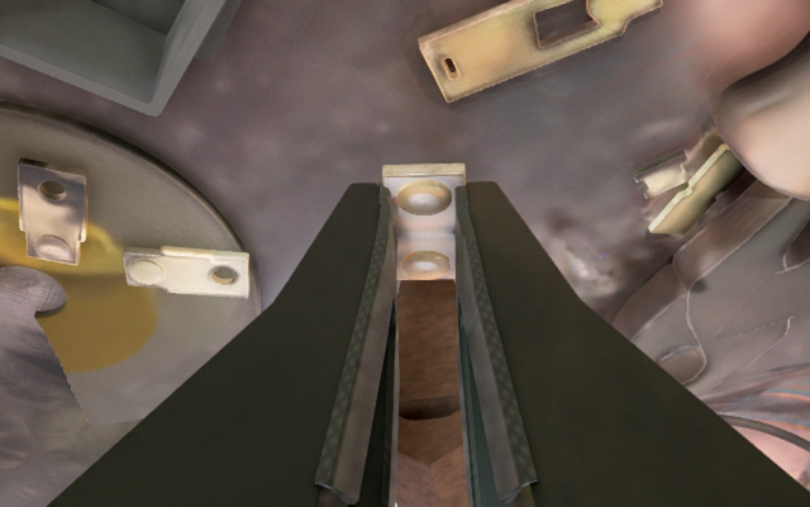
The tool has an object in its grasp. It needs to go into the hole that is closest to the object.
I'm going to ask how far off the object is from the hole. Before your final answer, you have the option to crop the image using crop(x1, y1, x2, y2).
crop(250, 127, 630, 507)
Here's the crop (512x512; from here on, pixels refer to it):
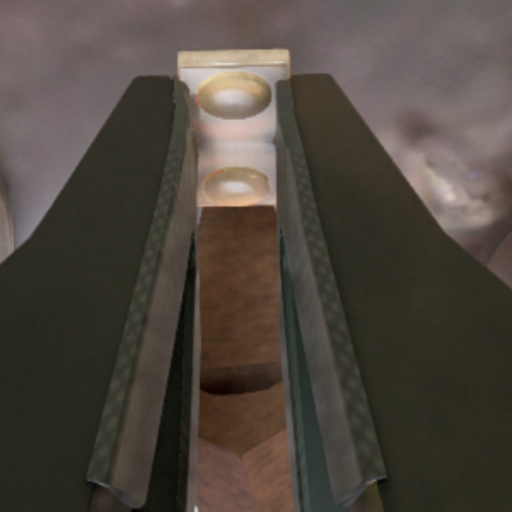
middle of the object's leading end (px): (237, 204)
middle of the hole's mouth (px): (240, 379)
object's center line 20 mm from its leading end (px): (234, 85)
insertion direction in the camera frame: [0.19, 0.69, 0.70]
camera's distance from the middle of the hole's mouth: 14.2 cm
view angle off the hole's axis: 36 degrees
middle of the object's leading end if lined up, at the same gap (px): (198, 237)
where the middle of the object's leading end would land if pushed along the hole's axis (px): (273, 347)
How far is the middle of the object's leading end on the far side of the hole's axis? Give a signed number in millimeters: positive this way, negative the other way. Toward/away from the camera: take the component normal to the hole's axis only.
3.1
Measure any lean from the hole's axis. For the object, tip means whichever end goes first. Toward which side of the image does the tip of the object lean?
Left
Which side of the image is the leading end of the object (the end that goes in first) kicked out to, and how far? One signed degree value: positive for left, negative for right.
6°
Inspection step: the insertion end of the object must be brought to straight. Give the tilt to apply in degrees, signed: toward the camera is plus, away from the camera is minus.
13°
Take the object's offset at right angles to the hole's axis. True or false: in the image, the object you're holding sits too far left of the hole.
False
